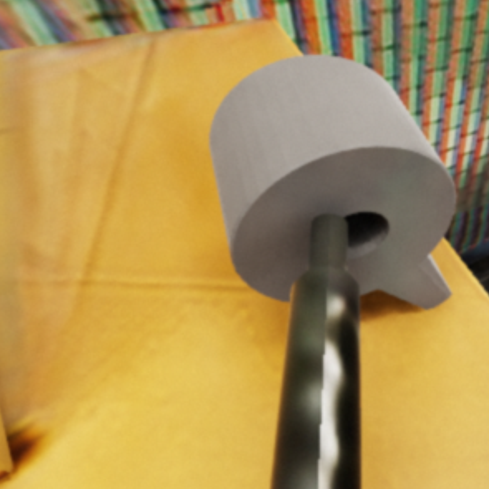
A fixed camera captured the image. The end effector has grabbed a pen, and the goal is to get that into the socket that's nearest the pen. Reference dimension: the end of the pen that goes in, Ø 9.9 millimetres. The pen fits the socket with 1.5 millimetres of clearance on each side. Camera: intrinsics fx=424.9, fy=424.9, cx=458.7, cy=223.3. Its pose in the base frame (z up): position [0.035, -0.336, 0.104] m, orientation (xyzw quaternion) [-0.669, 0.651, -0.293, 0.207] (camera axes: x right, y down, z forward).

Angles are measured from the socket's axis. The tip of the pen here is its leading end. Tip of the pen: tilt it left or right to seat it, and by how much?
Left by 17°
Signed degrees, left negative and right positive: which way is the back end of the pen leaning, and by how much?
-17°
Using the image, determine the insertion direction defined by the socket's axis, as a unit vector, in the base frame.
[0.90, 0.43, 0.00]
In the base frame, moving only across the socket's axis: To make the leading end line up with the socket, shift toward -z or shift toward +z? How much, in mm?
6.9 mm -z
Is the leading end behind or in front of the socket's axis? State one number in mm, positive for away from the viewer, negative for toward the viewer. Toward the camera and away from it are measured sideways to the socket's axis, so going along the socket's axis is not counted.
-7.6
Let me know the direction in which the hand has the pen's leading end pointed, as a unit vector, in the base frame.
[0.99, 0.14, 0.01]
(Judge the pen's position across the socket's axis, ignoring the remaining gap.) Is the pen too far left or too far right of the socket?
left
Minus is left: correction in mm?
3.6 mm
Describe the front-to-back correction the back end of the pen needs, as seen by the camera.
Leaning away from the camera
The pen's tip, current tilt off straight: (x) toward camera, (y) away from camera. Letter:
y
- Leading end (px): (329, 225)
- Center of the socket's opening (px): (356, 236)
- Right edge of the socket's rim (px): (388, 223)
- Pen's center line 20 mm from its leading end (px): (324, 332)
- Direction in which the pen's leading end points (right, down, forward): [-0.15, -0.76, 0.63]
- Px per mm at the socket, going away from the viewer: 3.3
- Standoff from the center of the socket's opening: 1.6 mm
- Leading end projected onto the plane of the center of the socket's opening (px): (327, 218)
